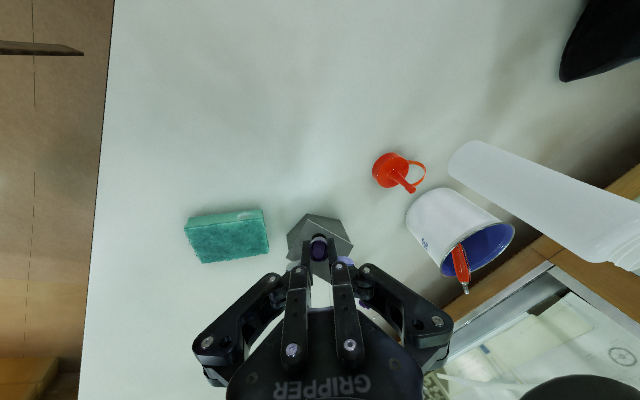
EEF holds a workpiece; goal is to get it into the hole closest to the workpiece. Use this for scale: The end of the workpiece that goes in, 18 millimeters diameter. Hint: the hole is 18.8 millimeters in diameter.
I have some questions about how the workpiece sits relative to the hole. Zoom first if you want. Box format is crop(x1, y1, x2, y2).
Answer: crop(260, 210, 360, 310)
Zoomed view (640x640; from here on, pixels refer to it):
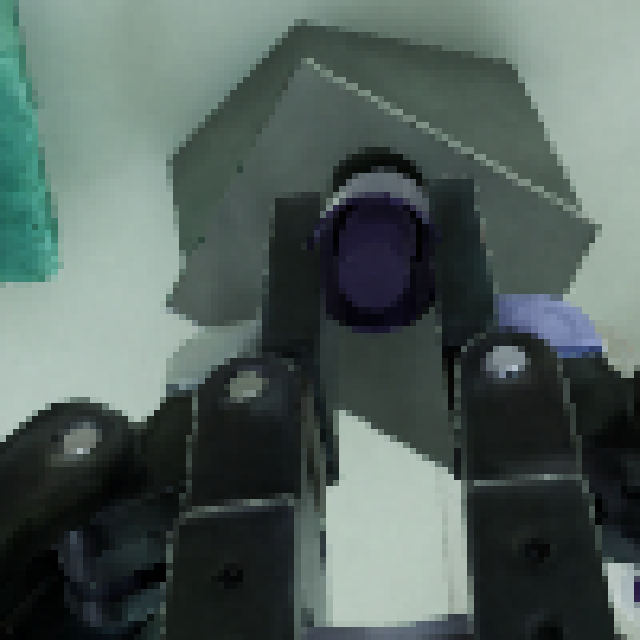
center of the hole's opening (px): x=376, y=201
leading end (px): x=381, y=220
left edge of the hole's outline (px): x=323, y=201
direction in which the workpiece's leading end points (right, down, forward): [0.04, -0.03, 1.00]
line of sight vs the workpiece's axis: 15 deg
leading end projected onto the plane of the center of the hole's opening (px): x=387, y=196

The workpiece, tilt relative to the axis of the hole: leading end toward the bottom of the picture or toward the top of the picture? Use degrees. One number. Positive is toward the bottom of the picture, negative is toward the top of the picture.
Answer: -7
